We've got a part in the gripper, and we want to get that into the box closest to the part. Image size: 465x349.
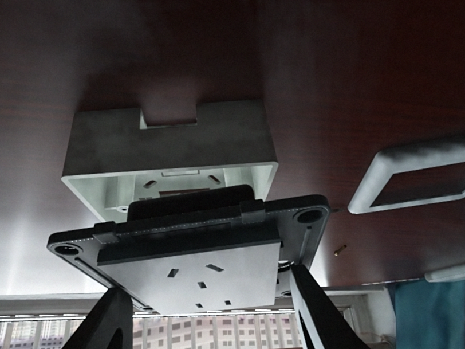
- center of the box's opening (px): [180, 213]
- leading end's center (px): [201, 226]
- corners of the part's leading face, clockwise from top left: [127, 199], [250, 179], [255, 245], [168, 256]
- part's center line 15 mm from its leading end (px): [203, 257]
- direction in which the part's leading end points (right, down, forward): [-0.05, -0.85, 0.53]
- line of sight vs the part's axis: 59 deg
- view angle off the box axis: 66 deg
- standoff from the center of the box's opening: 18 mm
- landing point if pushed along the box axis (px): [199, 189]
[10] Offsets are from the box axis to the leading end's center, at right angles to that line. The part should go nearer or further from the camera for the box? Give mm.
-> Further, 26 mm.
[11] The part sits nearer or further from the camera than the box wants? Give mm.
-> Nearer, 26 mm.
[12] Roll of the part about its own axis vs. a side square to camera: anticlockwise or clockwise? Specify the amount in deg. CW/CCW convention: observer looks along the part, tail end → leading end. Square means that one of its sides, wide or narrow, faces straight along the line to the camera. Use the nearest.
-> 9 deg anticlockwise
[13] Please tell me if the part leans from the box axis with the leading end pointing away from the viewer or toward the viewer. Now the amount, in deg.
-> 9 deg away
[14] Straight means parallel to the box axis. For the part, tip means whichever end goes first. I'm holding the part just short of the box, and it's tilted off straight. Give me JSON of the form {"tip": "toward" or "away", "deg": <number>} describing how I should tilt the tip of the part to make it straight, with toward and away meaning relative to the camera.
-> {"tip": "toward", "deg": 9}
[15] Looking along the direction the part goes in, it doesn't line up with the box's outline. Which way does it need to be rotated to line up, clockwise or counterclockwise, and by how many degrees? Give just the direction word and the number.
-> clockwise 8
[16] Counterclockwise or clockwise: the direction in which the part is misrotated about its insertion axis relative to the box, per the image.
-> counterclockwise
